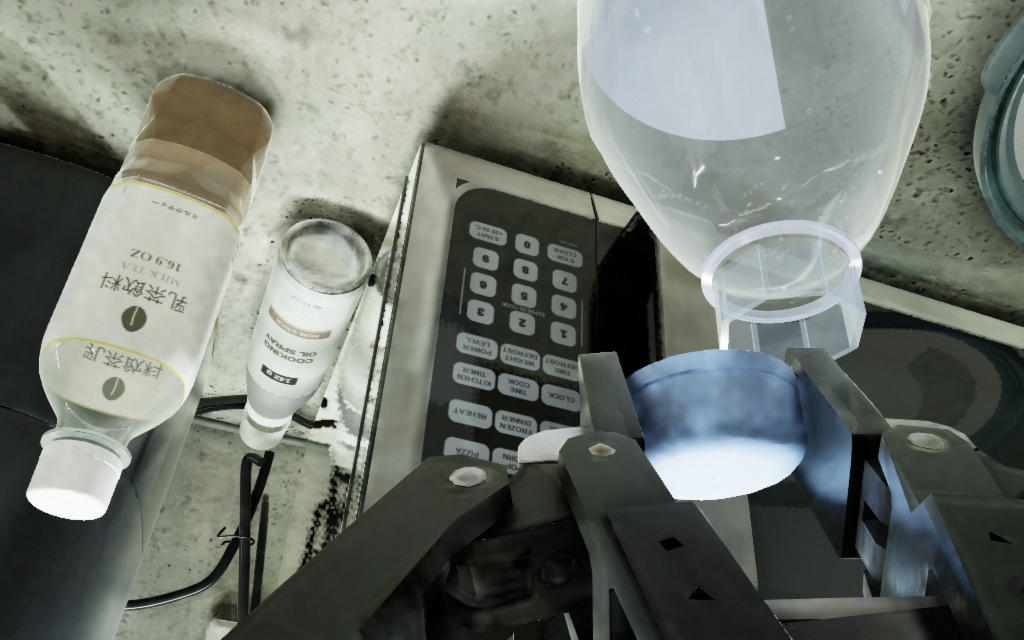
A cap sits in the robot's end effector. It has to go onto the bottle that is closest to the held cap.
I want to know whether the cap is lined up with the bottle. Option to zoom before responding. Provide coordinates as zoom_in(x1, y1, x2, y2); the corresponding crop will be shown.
zoom_in(434, 50, 1024, 640)
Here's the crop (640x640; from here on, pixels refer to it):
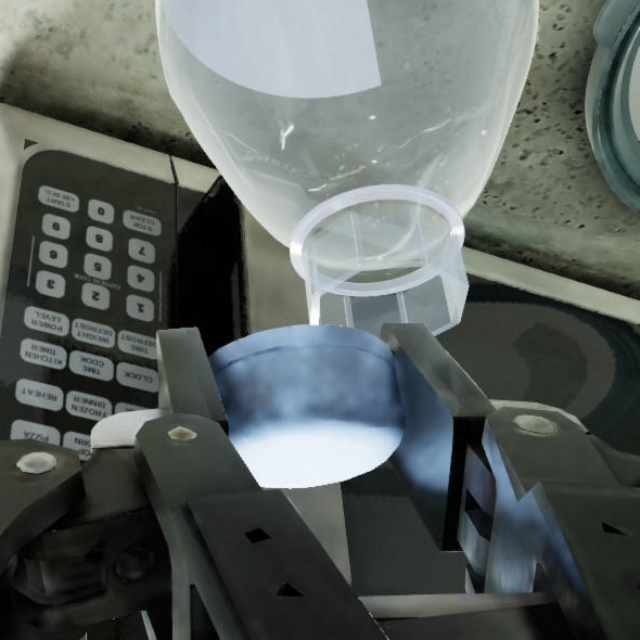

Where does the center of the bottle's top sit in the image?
(387, 309)

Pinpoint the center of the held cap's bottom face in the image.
(292, 370)

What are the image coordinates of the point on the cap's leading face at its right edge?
(392, 356)

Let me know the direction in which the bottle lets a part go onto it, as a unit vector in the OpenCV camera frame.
[0.06, -0.80, 0.60]

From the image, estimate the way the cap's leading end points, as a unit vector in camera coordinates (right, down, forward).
[-0.02, -0.85, 0.53]

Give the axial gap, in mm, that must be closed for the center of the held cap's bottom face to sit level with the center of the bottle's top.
10.8 mm

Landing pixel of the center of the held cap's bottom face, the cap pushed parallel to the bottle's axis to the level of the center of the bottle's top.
(287, 318)

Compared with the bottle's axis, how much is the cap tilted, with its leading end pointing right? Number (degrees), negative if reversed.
-3

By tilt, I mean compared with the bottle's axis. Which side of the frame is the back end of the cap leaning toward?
Right

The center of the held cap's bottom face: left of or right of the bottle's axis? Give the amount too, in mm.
Left, 16.6 mm

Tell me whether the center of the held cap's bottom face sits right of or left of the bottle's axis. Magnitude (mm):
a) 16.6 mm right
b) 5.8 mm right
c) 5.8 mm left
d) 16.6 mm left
d

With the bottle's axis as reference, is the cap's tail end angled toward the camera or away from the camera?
Away
